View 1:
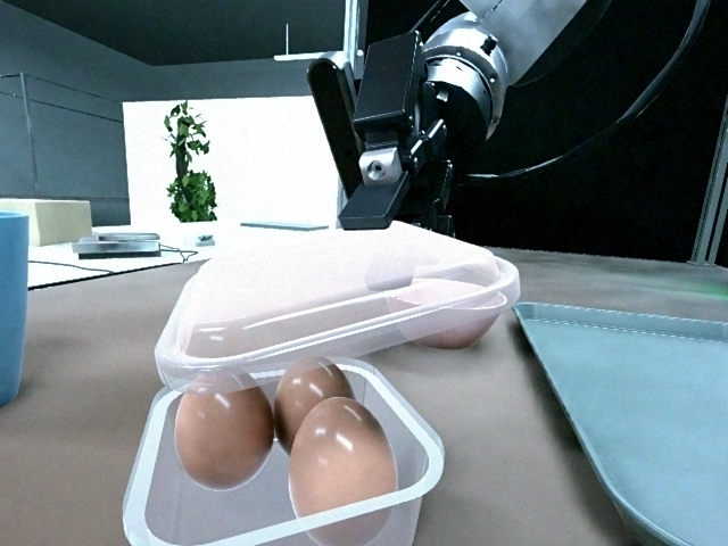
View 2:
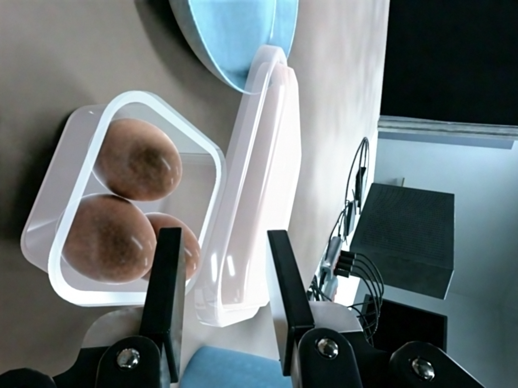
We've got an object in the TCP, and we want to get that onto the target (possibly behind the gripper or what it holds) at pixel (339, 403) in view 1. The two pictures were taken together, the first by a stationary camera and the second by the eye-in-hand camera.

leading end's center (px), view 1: [331, 287]
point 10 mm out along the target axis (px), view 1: [340, 379]
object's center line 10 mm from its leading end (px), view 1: [326, 260]
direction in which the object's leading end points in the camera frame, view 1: [0.14, 0.94, 0.31]
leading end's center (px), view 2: [255, 200]
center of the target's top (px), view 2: [174, 174]
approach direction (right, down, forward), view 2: [-0.90, -0.16, 0.42]
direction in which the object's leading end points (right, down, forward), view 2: [-0.97, -0.17, 0.20]
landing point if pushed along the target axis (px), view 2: [175, 185]
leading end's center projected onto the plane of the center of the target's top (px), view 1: [327, 399]
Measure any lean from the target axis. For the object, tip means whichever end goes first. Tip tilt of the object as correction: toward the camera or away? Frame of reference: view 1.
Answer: As correction, the tip should be tilted 7° toward the camera.
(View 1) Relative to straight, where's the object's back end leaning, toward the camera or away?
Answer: It's leaning toward the camera.
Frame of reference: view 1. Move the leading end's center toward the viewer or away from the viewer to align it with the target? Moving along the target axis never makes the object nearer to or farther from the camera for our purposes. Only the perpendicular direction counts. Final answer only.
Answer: toward
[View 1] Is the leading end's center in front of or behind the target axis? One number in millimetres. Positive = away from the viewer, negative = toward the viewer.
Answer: +3.0
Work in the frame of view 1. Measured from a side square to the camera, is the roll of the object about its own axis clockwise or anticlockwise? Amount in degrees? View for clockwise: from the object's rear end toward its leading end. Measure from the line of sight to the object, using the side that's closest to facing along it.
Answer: anticlockwise, 10°
